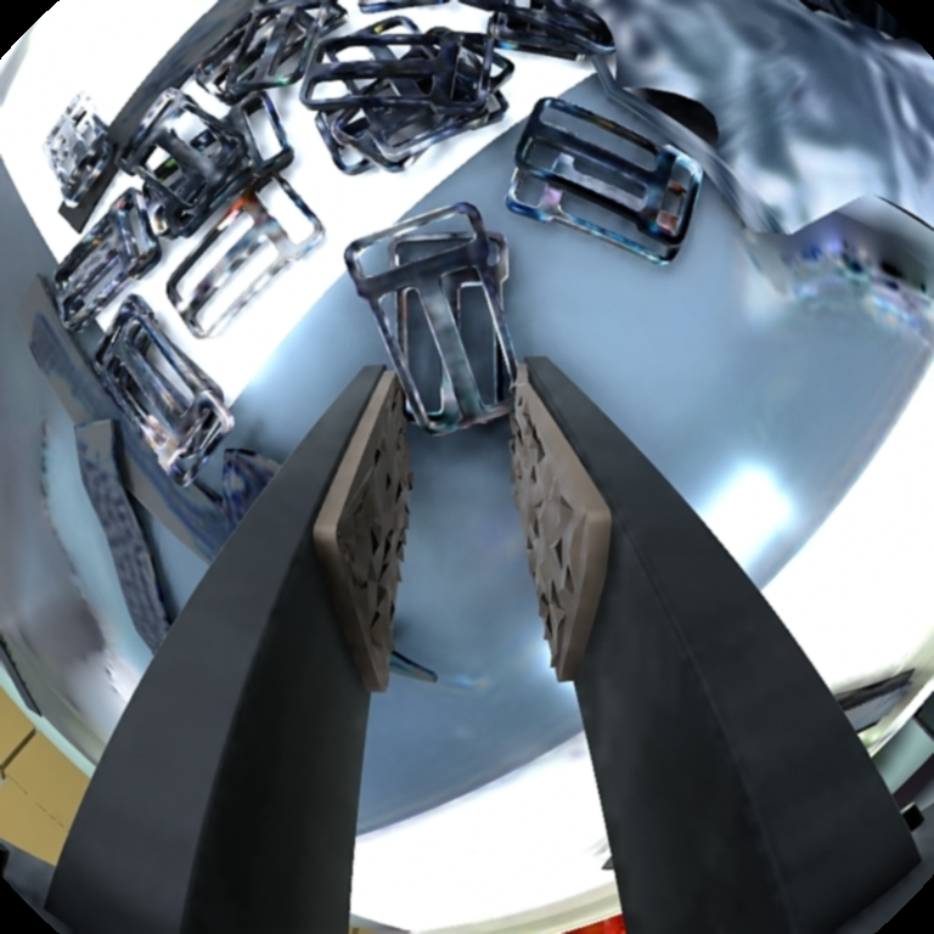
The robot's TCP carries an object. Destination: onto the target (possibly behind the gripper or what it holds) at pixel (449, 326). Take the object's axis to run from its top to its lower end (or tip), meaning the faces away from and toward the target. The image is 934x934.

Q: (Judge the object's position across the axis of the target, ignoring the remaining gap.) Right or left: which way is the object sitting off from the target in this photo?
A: left
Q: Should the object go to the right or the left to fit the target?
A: It should go to the right.
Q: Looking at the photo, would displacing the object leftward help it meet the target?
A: No
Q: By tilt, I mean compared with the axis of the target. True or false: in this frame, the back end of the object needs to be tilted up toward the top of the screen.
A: True
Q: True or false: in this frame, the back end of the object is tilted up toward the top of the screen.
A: False
